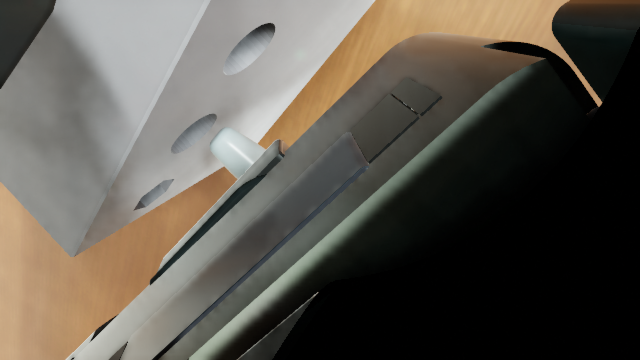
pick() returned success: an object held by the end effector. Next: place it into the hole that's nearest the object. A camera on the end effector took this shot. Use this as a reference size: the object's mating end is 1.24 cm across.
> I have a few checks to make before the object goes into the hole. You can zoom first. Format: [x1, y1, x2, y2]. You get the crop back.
[150, 60, 270, 180]
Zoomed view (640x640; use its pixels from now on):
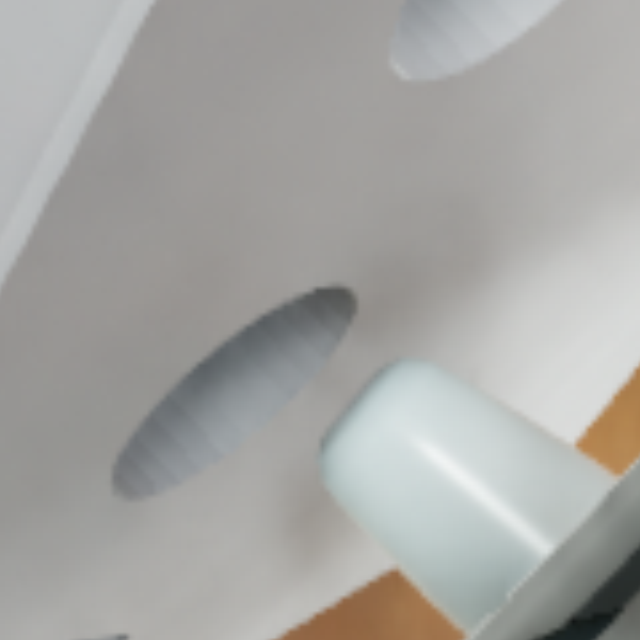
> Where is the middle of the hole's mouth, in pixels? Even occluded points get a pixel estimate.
[236, 394]
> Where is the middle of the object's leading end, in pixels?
[352, 402]
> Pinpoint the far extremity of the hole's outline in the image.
[267, 422]
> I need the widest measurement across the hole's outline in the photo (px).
313
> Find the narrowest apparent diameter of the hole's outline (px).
89
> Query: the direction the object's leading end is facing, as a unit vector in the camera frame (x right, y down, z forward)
[-0.72, -0.62, -0.32]
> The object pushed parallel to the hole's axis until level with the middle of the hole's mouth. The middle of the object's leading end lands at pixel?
[295, 341]
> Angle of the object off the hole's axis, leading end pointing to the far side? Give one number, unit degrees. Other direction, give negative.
-18
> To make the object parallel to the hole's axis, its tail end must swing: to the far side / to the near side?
Near side
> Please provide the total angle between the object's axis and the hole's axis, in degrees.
20
